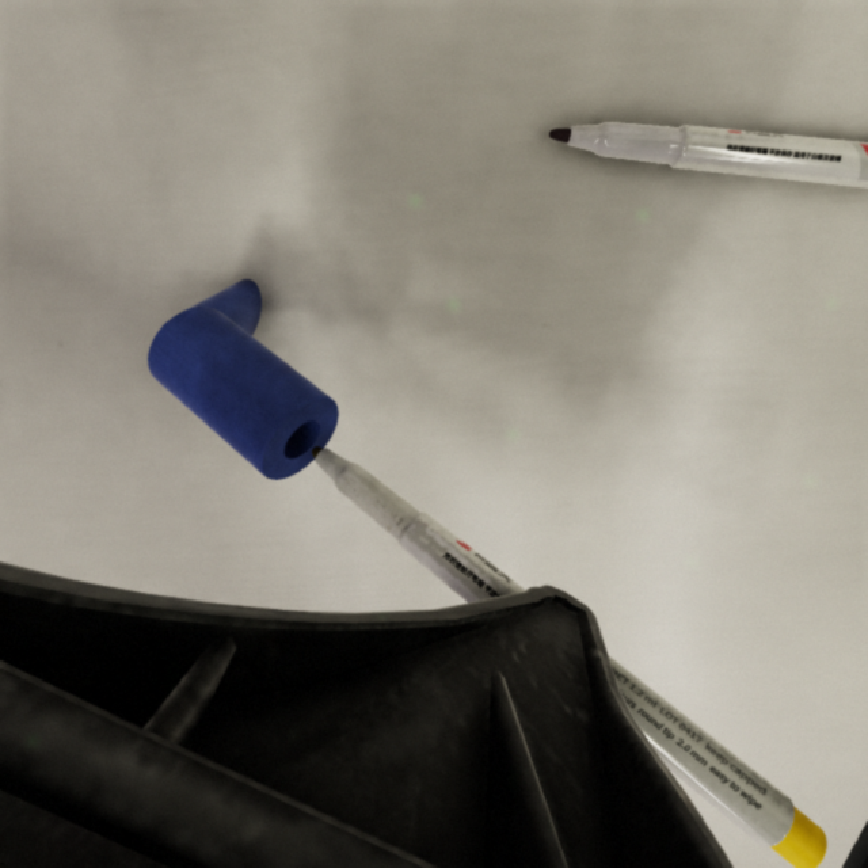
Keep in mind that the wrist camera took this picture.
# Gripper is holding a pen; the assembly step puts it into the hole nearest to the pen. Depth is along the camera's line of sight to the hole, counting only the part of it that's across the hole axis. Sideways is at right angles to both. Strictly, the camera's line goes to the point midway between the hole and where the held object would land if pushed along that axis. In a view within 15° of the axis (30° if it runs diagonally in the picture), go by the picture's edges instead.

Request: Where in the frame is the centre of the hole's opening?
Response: (302, 439)
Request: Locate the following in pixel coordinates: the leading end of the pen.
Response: (313, 448)
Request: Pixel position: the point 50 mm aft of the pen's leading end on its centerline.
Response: (474, 578)
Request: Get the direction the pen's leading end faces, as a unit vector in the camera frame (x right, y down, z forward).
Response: [-0.78, -0.58, 0.22]
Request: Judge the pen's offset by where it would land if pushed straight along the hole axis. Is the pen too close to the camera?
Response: No.
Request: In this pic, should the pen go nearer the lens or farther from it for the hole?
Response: Nearer
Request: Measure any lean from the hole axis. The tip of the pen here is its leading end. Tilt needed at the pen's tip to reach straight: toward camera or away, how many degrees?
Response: Away, 5°
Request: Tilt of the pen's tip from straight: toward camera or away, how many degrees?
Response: Toward, 5°
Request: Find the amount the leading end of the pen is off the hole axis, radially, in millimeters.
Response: 5.6 mm
